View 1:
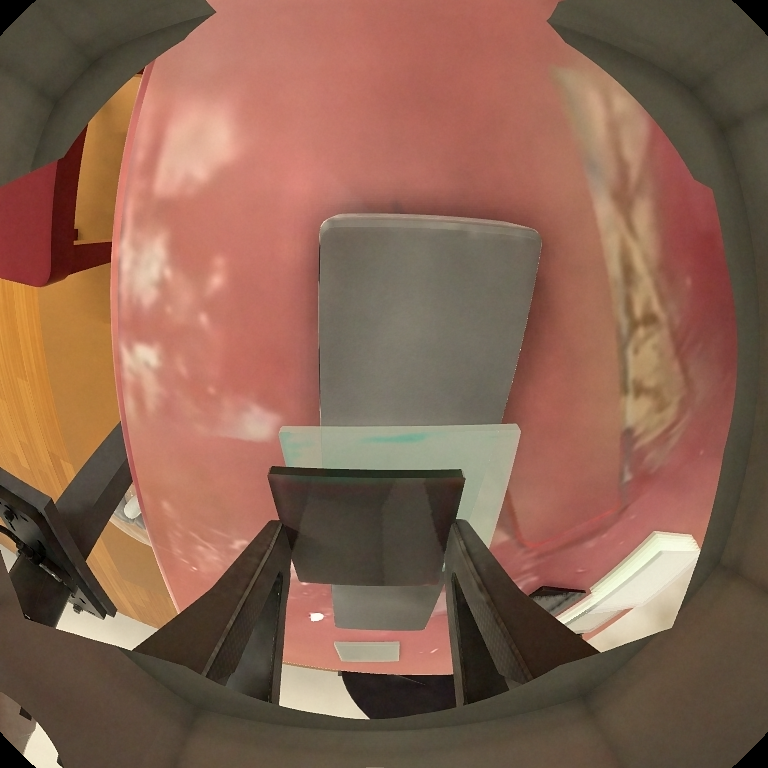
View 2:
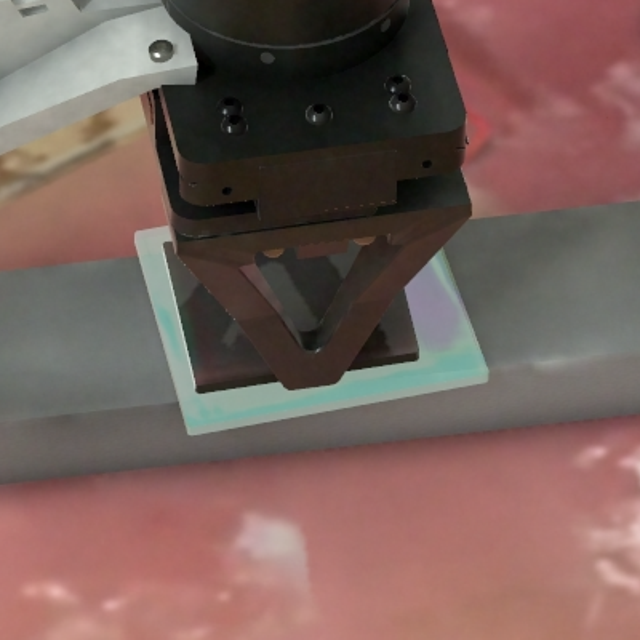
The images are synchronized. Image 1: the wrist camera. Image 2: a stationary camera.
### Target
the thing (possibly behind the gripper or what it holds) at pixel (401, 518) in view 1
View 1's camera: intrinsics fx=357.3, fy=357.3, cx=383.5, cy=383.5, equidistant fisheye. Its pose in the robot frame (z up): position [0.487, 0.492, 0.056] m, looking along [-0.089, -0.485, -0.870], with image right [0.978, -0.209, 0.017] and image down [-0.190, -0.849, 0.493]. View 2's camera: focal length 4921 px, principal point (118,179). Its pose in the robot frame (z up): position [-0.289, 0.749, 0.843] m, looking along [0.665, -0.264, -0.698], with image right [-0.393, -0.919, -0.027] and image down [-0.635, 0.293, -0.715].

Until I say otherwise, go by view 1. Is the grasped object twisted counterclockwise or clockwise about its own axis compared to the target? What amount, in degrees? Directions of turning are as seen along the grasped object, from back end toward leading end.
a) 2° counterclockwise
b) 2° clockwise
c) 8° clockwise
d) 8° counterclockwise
b
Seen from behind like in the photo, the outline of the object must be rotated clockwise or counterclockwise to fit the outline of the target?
counterclockwise
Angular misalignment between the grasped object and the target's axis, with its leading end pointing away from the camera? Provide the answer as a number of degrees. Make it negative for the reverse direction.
0
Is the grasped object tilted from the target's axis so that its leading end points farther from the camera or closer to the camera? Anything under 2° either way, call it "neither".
neither
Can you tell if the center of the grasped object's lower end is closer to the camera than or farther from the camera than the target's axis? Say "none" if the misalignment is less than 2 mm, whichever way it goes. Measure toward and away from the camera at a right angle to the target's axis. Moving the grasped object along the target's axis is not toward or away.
closer
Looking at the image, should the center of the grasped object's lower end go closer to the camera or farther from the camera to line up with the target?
farther
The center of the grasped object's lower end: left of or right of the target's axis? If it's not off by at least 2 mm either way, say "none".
left
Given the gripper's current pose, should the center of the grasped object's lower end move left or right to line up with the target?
right
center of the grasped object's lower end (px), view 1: (367,535)
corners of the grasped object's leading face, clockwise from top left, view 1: (269,465), (464,467), (436,578), (299,577)
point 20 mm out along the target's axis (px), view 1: (405,569)
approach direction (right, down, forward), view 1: [-0.02, -0.49, 0.87]
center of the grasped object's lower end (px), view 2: (292,305)
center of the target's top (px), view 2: (305,301)
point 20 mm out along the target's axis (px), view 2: (305,243)
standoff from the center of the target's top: 11 mm
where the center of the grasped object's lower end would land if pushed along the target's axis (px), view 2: (292,337)
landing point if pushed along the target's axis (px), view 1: (367,508)
